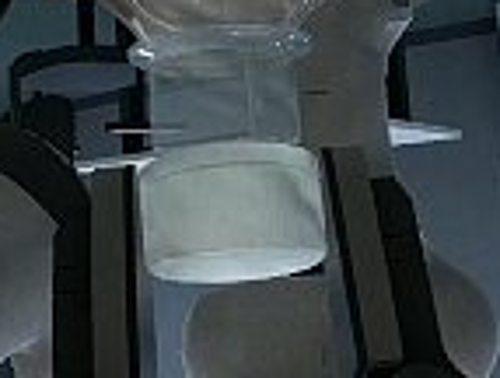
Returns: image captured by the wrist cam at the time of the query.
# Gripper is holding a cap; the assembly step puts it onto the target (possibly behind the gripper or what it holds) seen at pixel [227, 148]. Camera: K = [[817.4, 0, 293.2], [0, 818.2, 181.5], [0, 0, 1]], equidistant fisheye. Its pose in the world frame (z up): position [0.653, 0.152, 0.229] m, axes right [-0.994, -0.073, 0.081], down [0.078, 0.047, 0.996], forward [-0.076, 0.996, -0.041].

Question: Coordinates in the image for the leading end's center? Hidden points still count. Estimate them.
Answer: (228, 171)
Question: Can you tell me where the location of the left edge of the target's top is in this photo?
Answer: (152, 154)
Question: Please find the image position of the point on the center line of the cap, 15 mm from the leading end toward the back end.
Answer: (235, 259)
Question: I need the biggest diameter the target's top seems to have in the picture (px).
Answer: 149 px
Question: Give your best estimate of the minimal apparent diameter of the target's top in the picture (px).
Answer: 13 px
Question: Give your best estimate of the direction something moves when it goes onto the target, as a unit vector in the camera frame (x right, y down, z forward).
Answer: [-0.08, -1.00, 0.04]
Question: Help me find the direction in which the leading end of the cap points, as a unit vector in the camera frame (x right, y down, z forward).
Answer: [-0.10, -0.96, 0.27]
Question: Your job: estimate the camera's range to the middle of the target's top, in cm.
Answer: 13.7 cm
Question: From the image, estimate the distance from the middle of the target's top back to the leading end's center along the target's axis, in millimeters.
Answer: 3.9 mm
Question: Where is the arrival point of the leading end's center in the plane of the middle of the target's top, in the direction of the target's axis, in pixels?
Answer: (226, 148)
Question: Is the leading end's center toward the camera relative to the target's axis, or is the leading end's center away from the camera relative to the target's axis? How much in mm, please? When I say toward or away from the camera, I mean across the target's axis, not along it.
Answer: Hard to tell from this view: somewhere between 12.0 mm toward and 15.0 mm away. A closer look or another angle would help.
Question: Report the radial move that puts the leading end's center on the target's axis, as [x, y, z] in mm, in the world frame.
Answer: [-0.1, -0.4, 0.0]
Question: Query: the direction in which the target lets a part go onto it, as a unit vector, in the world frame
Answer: [0.00, 0.00, -1.00]
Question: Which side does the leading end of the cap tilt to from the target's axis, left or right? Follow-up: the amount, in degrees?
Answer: 0 degrees
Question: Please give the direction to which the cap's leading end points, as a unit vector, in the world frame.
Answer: [0.00, 0.24, -0.97]
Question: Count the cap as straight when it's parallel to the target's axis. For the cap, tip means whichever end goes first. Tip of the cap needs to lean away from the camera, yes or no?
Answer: No
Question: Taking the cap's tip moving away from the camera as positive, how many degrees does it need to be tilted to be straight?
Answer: -14°
